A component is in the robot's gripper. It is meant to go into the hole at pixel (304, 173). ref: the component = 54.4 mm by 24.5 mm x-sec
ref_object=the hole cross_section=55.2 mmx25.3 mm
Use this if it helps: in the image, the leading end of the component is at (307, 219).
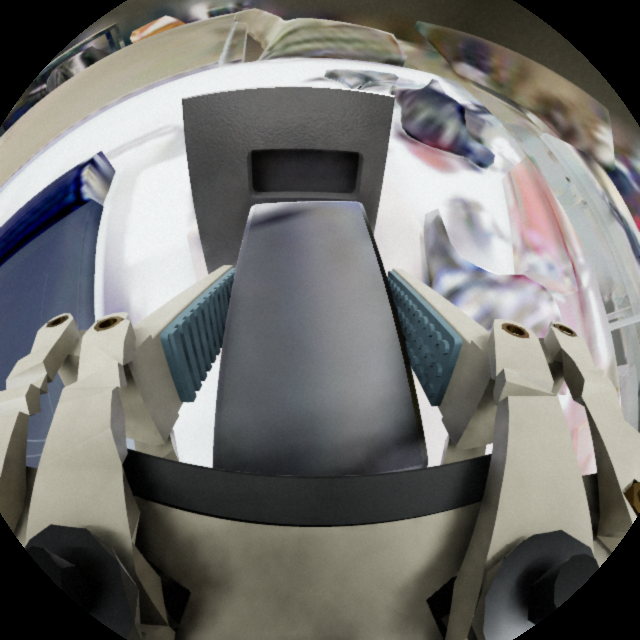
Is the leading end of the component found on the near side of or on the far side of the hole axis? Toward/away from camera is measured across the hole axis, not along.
Far side
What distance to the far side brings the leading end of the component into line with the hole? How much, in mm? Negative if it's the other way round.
-23.2
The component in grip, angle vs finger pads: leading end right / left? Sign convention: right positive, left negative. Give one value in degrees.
-3
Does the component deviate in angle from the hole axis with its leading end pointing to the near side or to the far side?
Near side
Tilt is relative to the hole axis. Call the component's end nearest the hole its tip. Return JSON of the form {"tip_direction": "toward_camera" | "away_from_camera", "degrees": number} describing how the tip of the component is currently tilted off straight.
{"tip_direction": "toward_camera", "degrees": 12}
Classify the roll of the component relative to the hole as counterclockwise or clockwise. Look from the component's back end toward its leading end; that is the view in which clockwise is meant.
Counterclockwise
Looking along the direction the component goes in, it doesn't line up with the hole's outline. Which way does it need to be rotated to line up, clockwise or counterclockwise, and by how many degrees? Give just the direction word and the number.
clockwise 2
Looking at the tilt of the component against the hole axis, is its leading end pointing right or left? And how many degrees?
0°
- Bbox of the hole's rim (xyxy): [246, 150, 364, 200]
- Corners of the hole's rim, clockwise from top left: (246, 150), (364, 152), (358, 200), (249, 198)
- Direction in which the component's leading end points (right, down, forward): [-0.06, -0.83, 0.55]
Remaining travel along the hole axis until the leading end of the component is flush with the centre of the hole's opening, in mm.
Hard to tell from nearly end-on: probably 0 to 8 mm. A side view would help.
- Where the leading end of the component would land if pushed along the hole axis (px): (306, 216)
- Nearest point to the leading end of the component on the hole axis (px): (304, 175)
